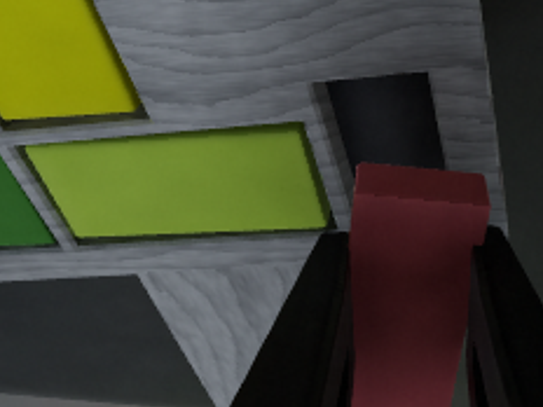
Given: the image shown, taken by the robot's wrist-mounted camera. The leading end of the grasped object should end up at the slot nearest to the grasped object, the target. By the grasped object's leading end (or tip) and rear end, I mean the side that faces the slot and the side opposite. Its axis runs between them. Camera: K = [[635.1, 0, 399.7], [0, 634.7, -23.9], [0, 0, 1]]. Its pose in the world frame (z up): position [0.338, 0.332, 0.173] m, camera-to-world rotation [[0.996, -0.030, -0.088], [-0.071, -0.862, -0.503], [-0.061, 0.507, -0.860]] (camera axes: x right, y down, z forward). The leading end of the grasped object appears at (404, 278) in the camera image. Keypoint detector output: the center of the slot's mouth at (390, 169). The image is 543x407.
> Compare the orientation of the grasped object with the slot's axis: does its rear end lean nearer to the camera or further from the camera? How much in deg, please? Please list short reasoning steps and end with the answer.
If it were straight, the grasped object would be seen about 56° from end-on
It's seen about 45° from end-on
Its rear end leans 56 - 45 = 11° nearer to the camera, so its leading end points further from the camera
Answer: 11° nearer
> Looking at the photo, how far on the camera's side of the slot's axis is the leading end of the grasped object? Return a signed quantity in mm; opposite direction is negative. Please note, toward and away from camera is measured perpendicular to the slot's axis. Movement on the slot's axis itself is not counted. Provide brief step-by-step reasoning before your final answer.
Leading end at (404, 278), slot at (390, 169)
Gap along the axis ≈ 25.0 mm
Pushed straight in, it lands at (411, 159)
Its miss has a component of 11.3 px nearer to the camera
Scale that way ≈ 3.65 px/mm
Offset = 11.3 / 3.65 = 3.1 mm
Answer: 3.1
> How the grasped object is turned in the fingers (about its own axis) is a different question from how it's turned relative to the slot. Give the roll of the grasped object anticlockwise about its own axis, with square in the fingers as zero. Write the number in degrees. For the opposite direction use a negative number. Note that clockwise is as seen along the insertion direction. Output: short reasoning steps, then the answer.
Across its leading end, its midline runs from (345, 273) to (463, 283)
Square in the fingers, that would run from (344, 278) to (464, 278)
So it's rolled about 7° clockwise
Answer: -7
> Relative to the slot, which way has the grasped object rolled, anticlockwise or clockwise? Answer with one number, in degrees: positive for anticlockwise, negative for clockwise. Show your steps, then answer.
Across its leading end, its midline runs from (345, 273) to (463, 283)
Matched to the slot, that would run from (345, 285) to (464, 270)
So it's rolled about 16° clockwise
Answer: -16
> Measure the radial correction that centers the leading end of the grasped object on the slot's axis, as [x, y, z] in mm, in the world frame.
[-4.3, -2.6, 0.0]
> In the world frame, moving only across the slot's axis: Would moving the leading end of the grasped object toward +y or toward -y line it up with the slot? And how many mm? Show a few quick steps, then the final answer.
Move to the right ≈ -3.9 mm, along [0.99, -0.13, 0.00]
Move further from the camera ≈ 3.1 mm, along [-0.13, -0.99, 0.00]
y: -3.9 × -0.13 + 3.1 × -0.99 = -2.6 mm
Answer: 2.6 mm -y
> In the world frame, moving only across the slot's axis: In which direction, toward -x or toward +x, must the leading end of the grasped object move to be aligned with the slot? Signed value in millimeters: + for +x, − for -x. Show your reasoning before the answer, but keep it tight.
Move to the right ≈ -3.9 mm, along [0.99, -0.13, 0.00]
Move further from the camera ≈ 3.1 mm, along [-0.13, -0.99, 0.00]
x: -3.9 × 0.99 + 3.1 × -0.13 = -4.3 mm
Answer: -4.3
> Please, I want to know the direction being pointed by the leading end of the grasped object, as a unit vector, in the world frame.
[-0.07, -0.18, -0.98]
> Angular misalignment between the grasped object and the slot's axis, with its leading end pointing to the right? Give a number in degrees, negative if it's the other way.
-3
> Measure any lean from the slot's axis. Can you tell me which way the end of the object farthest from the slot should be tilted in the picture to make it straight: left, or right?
Left
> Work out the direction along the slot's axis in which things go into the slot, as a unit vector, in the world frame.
[0.00, 0.00, -1.00]
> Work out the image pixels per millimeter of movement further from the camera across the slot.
3.6
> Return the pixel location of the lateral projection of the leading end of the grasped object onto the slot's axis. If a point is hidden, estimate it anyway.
(379, 287)
